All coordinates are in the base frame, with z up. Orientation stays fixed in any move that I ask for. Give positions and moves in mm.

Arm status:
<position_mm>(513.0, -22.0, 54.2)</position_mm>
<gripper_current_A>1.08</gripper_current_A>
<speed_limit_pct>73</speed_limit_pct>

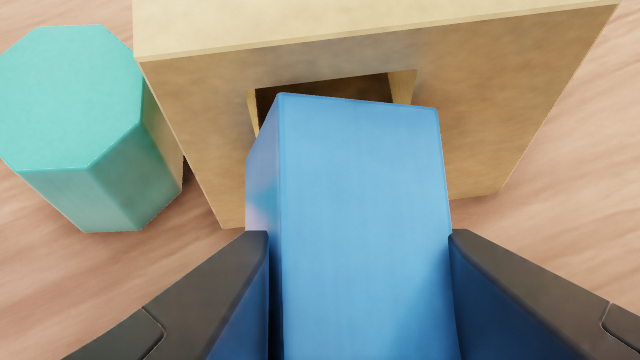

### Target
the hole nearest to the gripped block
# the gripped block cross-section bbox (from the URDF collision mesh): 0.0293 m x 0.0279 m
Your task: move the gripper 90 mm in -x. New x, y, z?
(423.0, -22.0, 54.2)
